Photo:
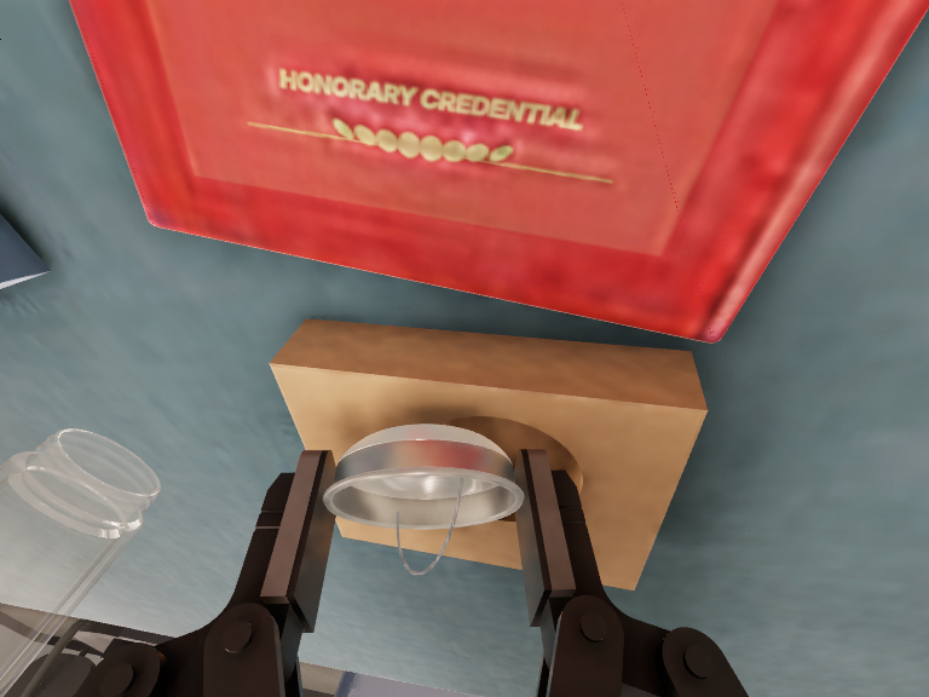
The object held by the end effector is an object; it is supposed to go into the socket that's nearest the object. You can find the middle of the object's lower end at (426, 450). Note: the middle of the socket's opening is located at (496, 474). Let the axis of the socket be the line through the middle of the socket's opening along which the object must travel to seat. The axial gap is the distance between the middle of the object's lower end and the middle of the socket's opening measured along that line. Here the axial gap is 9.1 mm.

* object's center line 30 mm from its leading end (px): (423, 569)
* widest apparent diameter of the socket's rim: 169 px
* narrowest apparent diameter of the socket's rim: 100 px
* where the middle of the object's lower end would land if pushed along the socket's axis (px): (434, 425)

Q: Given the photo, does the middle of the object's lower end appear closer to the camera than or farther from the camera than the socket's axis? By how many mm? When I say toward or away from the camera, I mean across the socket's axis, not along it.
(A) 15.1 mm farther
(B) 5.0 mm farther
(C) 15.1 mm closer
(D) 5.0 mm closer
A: C

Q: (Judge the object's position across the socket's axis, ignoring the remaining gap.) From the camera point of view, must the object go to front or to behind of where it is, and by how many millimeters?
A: To behind, 15.1 mm

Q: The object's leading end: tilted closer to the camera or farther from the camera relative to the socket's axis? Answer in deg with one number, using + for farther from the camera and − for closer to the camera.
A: -15

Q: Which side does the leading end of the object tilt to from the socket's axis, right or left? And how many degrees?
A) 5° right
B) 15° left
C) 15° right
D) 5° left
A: B

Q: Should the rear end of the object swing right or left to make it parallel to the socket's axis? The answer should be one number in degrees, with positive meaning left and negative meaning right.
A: 15
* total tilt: 21°
